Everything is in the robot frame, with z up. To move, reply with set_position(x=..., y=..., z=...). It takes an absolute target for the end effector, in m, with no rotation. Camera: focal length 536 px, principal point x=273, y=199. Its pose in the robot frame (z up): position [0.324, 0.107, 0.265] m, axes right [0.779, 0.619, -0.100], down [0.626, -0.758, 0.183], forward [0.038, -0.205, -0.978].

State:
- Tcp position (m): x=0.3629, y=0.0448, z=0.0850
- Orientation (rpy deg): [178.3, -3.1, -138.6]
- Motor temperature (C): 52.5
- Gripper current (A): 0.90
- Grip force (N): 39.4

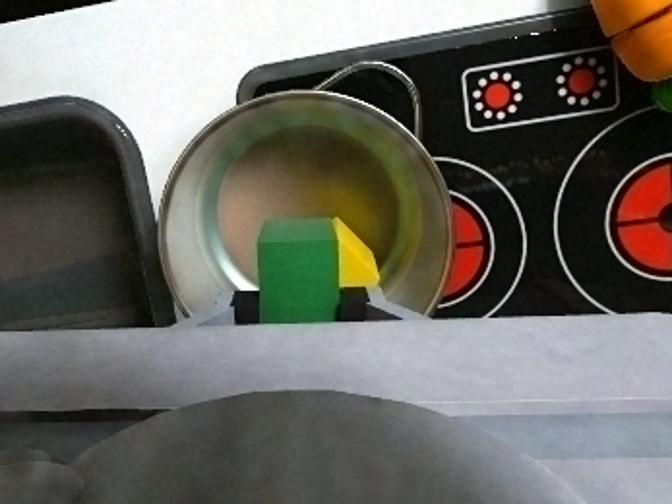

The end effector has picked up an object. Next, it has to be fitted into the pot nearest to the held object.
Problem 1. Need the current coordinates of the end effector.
x=0.3629, y=0.0448, z=0.0850

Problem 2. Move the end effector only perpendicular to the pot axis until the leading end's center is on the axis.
set_position(x=0.3590, y=0.0511, z=0.0850)
